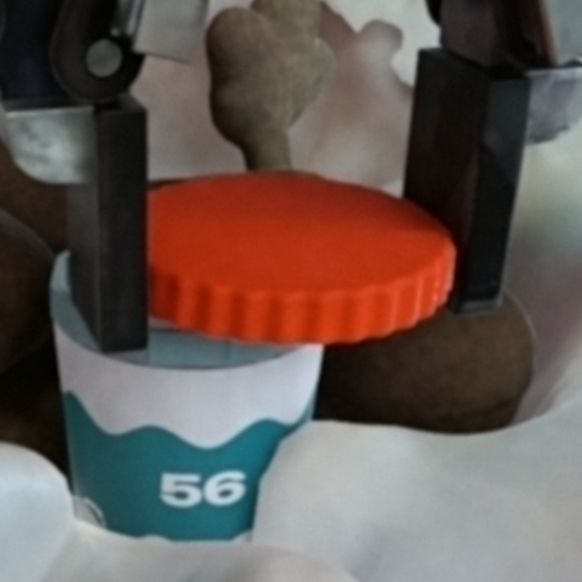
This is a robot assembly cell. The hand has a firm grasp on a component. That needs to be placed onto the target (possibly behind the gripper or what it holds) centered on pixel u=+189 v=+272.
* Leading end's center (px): (275, 274)
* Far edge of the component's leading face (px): (272, 215)
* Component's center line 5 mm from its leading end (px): (277, 243)
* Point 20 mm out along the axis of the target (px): (191, 155)
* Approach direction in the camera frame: [0.03, 0.90, 0.44]
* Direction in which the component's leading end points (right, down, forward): [0.02, 0.90, 0.43]
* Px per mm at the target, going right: 6.1
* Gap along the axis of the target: 0.42 cm
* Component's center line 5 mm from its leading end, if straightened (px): (276, 244)
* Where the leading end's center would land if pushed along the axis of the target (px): (274, 298)
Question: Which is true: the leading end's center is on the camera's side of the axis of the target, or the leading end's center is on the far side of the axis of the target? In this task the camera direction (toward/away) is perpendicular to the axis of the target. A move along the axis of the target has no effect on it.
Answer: Camera's side
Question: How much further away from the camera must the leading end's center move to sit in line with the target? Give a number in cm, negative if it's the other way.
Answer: 0.94
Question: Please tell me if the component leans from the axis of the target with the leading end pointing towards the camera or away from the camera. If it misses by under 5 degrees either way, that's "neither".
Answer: neither
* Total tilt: 0.9 degrees
